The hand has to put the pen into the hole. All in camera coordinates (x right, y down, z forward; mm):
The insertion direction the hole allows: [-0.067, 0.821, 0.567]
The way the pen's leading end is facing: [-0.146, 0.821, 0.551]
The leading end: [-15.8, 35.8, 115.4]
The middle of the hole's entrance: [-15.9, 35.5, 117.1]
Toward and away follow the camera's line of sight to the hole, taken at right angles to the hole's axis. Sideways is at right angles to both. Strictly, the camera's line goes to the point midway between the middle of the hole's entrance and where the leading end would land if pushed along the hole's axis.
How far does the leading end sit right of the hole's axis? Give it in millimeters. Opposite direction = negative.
-0.2

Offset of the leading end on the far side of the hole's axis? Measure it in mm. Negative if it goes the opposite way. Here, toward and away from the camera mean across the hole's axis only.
-1.6

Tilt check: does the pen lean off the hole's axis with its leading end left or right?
left
